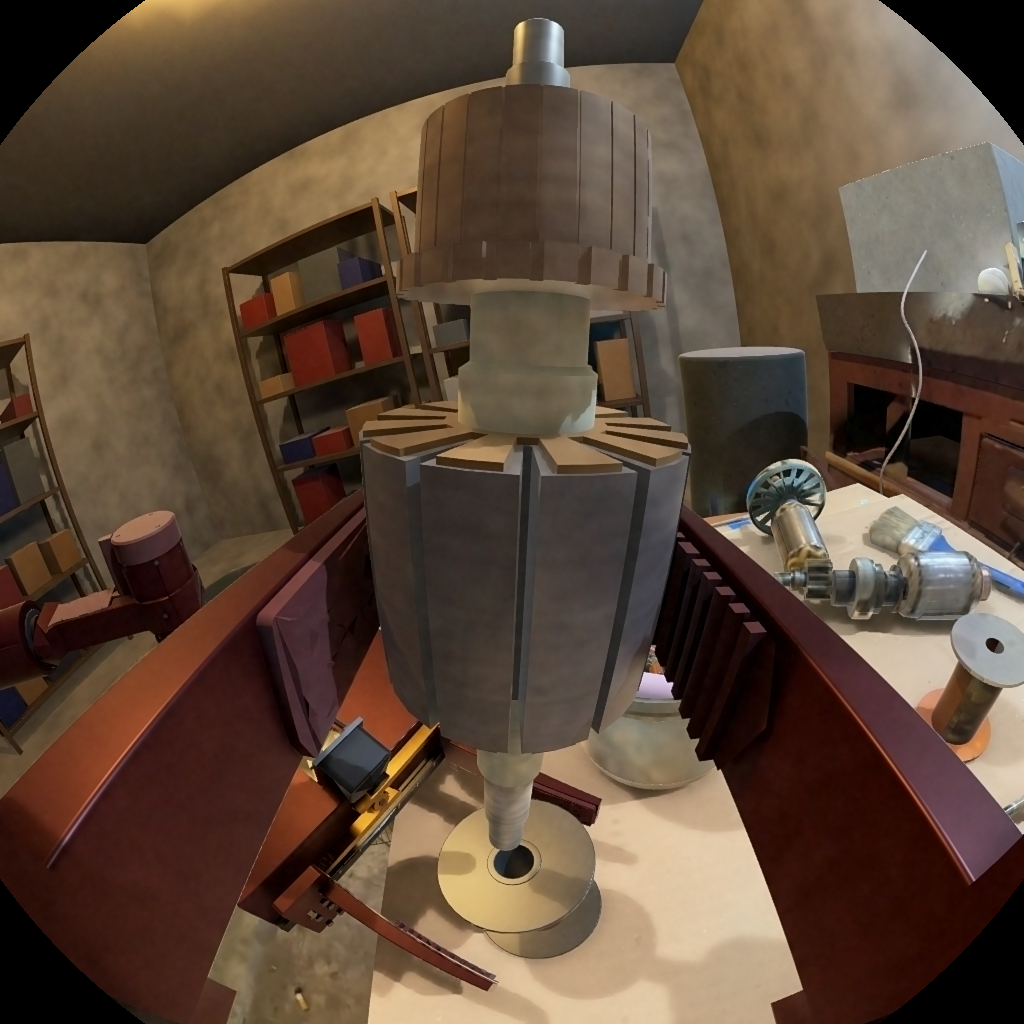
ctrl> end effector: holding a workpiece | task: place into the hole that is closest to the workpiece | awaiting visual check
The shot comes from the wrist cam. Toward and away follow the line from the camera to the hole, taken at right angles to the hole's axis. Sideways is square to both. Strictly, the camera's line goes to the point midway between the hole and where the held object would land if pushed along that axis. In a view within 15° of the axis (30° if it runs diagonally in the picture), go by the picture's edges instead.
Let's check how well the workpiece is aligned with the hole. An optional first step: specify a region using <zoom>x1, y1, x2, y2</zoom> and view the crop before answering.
<zoom>420, 790, 540, 910</zoom>
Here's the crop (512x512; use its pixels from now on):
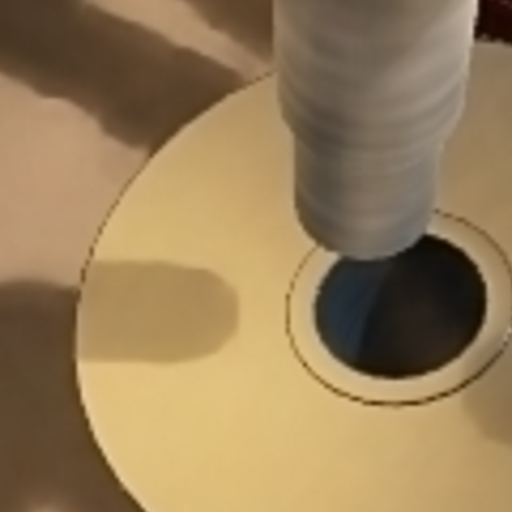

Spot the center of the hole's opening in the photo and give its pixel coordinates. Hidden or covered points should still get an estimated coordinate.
(400, 304)

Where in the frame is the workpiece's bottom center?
(364, 205)

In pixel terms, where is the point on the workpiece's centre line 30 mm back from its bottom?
(375, 10)

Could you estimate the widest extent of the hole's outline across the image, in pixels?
170 px

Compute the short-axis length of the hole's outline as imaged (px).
141 px

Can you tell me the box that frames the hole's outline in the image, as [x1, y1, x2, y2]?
[316, 233, 485, 377]

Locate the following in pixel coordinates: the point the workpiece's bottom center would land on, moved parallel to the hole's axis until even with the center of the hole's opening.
(419, 307)

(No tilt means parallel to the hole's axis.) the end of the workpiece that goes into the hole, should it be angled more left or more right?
right

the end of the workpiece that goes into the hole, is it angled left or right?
left

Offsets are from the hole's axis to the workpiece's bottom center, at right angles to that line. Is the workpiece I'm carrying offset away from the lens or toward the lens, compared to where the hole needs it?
It's offset toward the lens.

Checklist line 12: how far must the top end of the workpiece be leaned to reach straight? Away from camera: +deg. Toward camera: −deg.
6°

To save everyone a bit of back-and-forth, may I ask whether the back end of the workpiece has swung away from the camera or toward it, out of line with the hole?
Toward
